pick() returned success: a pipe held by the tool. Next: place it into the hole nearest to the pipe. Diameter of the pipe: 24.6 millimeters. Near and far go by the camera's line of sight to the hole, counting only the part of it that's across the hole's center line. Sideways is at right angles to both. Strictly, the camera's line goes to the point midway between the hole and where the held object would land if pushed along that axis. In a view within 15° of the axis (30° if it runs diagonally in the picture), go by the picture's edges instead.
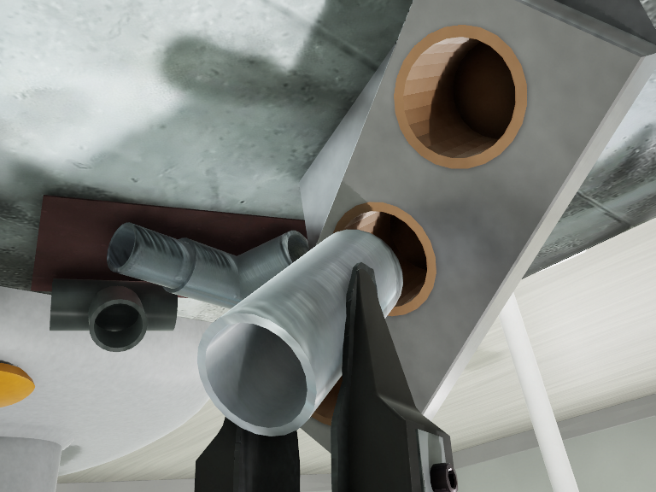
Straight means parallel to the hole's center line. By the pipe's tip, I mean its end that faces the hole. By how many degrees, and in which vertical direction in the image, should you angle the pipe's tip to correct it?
6° down

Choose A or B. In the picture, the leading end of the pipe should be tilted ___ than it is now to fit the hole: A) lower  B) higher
A

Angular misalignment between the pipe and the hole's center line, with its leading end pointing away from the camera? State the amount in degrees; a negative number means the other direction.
8

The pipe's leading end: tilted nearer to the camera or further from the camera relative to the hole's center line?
Further

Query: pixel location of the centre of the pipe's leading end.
(356, 275)

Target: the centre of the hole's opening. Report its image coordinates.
(380, 260)

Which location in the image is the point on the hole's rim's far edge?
(347, 281)

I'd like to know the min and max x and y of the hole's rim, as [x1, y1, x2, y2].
[337, 211, 427, 307]

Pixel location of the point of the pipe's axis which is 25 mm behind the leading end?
(317, 314)

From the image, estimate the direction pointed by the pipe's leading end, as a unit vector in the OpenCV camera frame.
[0.39, -0.30, 0.87]

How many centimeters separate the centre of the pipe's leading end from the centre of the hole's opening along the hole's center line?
1.2 cm

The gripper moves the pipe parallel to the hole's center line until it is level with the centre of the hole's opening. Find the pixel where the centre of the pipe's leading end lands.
(379, 260)
